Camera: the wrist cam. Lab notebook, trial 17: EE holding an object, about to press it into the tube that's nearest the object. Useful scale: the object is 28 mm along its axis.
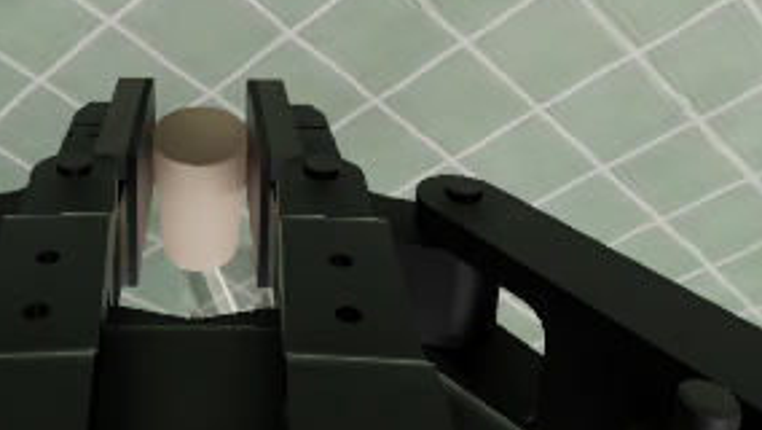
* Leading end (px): x=199, y=244
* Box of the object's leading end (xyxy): [162, 218, 237, 273]
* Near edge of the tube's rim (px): x=236, y=311
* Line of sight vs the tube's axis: 34°
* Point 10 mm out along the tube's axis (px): x=213, y=249
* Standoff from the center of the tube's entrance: 13.2 mm
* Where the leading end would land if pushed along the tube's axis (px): x=213, y=280
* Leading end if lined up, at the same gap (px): x=210, y=240
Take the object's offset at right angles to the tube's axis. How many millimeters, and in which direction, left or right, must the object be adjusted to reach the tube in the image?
2.2 mm, right
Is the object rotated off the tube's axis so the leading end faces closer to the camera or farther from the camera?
Closer
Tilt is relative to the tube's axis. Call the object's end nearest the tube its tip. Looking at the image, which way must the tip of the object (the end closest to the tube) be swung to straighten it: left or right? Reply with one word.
right
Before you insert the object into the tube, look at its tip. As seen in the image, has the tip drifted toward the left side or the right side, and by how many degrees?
The left side, 16 degrees
